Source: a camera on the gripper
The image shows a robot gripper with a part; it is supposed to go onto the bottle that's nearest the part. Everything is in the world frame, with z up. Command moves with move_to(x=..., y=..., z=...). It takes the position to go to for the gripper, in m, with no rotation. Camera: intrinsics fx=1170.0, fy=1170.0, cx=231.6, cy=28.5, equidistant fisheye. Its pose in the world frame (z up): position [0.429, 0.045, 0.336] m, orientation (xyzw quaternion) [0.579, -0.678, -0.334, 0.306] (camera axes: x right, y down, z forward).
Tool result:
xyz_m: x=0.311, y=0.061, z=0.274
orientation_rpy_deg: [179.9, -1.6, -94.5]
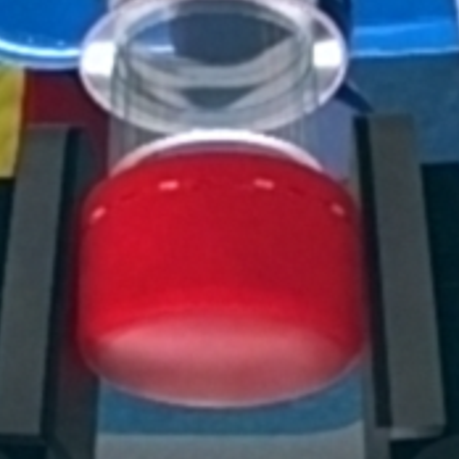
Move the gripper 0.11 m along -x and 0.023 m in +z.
move_to(x=0.201, y=0.061, z=0.297)
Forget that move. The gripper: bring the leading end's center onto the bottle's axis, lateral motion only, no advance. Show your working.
Now at x=0.311, y=0.061, z=0.274
Move by x=-0.003, y=0.001, z=0.000
x: 0.311 - 0.003 = 0.308
y: 0.061 + 0.001 = 0.062
z: 0.274 + 0.000 = 0.274
=> move_to(x=0.308, y=0.062, z=0.274)
